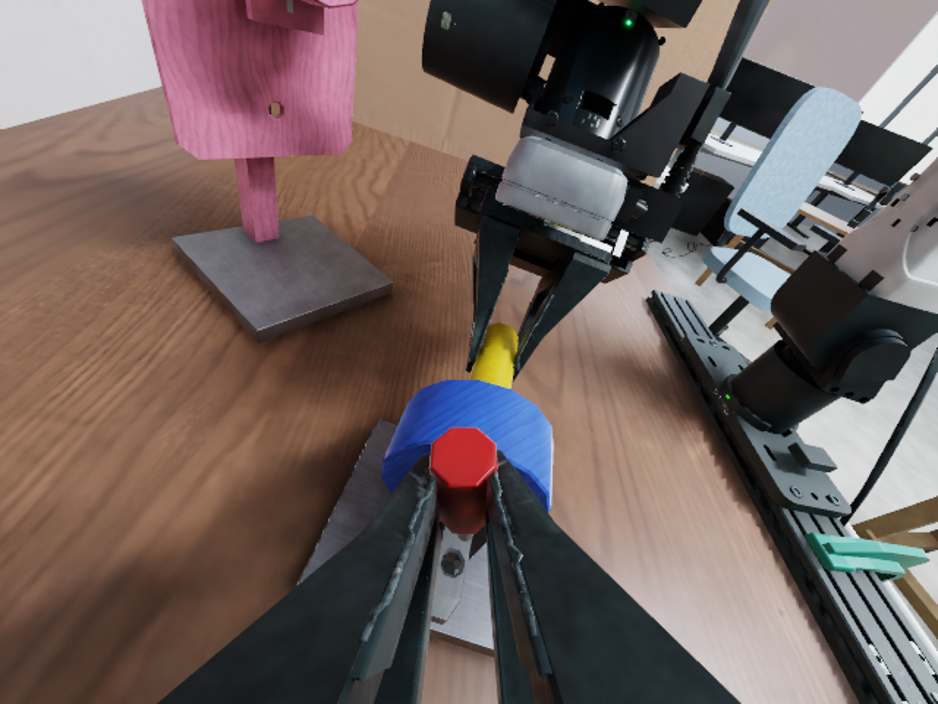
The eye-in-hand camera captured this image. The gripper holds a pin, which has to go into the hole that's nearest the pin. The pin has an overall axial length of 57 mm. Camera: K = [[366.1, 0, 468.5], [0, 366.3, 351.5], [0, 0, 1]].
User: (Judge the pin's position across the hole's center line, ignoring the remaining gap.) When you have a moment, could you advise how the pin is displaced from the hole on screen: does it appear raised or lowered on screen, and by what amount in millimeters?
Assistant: Raised, 4.6 mm
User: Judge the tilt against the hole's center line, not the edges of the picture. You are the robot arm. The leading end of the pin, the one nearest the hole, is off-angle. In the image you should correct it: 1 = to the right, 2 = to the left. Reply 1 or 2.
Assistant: 2
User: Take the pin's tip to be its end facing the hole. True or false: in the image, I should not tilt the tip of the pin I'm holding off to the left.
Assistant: False
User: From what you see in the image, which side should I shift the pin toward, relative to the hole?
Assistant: The left
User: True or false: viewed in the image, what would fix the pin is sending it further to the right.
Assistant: False
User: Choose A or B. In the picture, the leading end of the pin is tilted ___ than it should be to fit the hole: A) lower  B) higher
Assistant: B
